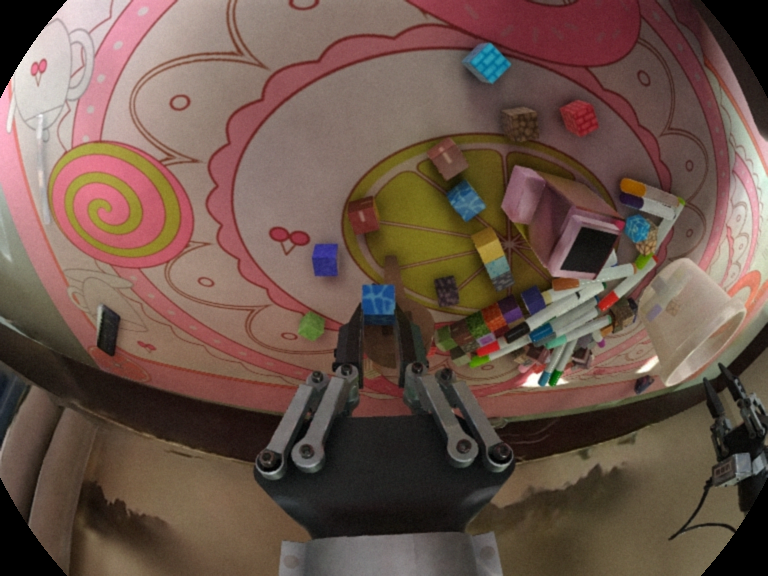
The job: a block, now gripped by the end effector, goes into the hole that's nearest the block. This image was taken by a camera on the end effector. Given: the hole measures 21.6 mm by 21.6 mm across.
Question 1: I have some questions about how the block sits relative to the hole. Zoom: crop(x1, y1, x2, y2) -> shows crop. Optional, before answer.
crop(310, 230, 450, 370)
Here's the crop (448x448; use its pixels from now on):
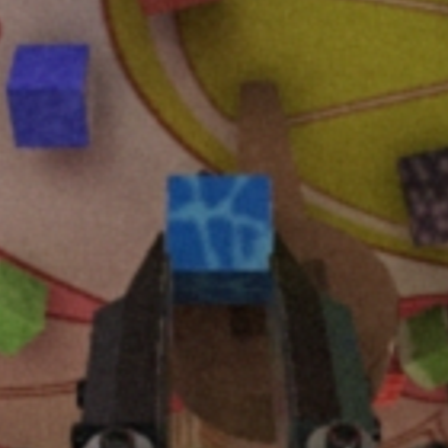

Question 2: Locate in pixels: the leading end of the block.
[217, 259]

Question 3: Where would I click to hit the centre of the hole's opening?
[279, 297]

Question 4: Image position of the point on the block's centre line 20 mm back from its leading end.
[219, 221]

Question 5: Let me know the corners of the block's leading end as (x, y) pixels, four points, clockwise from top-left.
[169, 215], [264, 215], [266, 305], [168, 305]

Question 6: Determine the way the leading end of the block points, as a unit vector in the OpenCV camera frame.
[-0.04, 0.43, 0.90]

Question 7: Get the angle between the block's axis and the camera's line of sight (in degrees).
21°

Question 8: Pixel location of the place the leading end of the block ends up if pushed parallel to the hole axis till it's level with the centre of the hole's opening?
[216, 290]

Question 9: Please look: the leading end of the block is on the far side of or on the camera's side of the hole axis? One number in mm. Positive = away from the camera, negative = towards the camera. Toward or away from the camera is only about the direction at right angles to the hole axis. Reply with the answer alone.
1.1

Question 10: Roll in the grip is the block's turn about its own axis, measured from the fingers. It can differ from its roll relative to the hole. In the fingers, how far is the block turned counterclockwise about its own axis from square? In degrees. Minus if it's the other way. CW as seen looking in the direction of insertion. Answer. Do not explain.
-1

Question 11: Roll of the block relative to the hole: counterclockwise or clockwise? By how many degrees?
Clockwise, 1°

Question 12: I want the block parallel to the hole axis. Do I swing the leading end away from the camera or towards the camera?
Towards

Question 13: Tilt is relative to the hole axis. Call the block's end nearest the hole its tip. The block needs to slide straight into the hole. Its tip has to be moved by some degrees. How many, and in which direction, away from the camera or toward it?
21 degrees, toward the camera.
